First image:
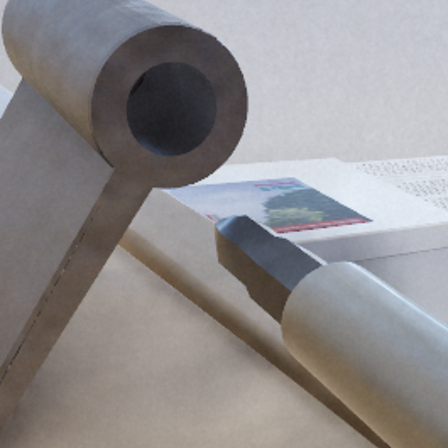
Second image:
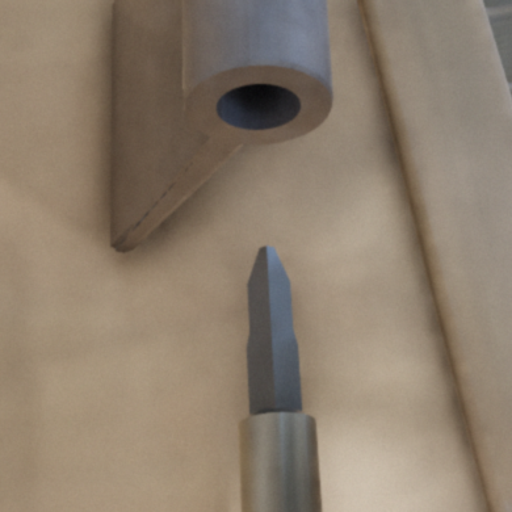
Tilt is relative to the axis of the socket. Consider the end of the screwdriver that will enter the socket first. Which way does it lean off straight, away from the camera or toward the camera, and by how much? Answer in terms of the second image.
Away from the camera, 1.6°
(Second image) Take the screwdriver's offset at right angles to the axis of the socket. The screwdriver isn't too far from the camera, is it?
Yes, it is.
